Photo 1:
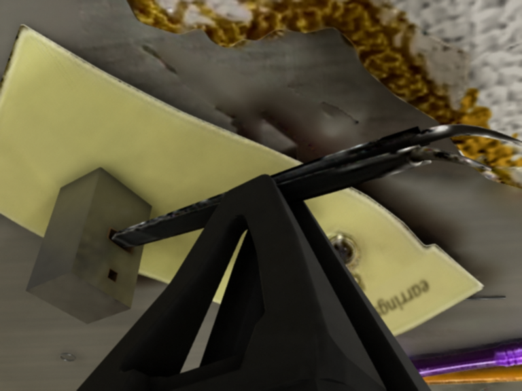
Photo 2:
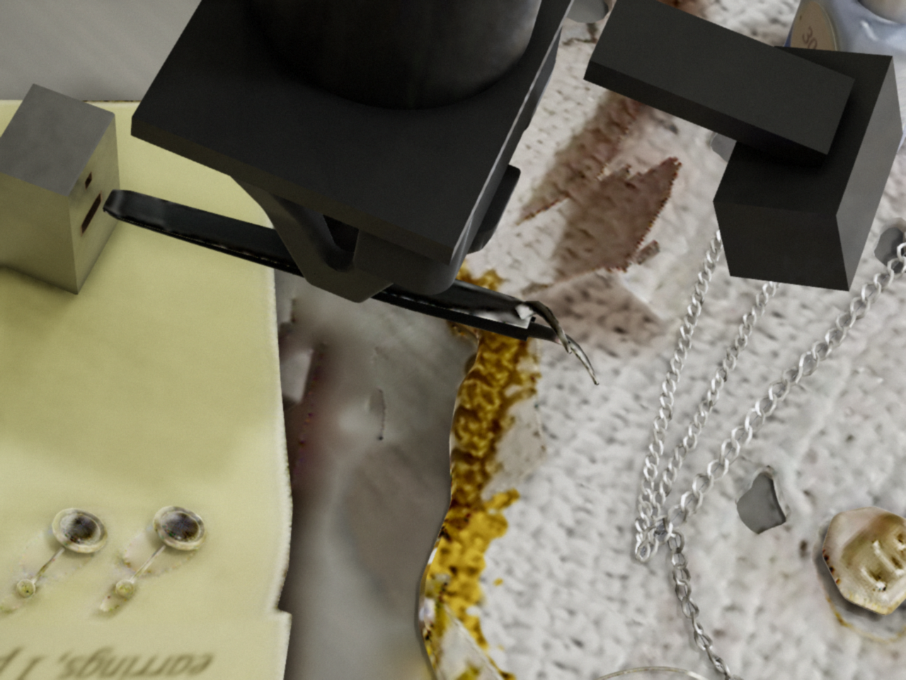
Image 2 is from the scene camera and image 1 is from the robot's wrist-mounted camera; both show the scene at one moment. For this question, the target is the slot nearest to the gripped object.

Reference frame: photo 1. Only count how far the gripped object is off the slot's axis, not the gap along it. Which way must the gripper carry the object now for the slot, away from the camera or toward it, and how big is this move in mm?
Away from the camera, 4.5 mm.
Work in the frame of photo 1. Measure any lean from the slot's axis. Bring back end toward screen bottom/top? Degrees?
Toward screen top, 4°
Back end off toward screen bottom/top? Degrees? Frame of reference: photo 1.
Toward screen bottom, 4°
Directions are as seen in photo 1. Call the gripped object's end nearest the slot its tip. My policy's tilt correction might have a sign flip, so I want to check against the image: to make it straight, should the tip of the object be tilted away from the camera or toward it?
The tip should be tilted toward the camera.
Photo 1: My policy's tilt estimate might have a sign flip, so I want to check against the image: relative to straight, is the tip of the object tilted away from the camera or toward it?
The tip is tilted away from the camera.
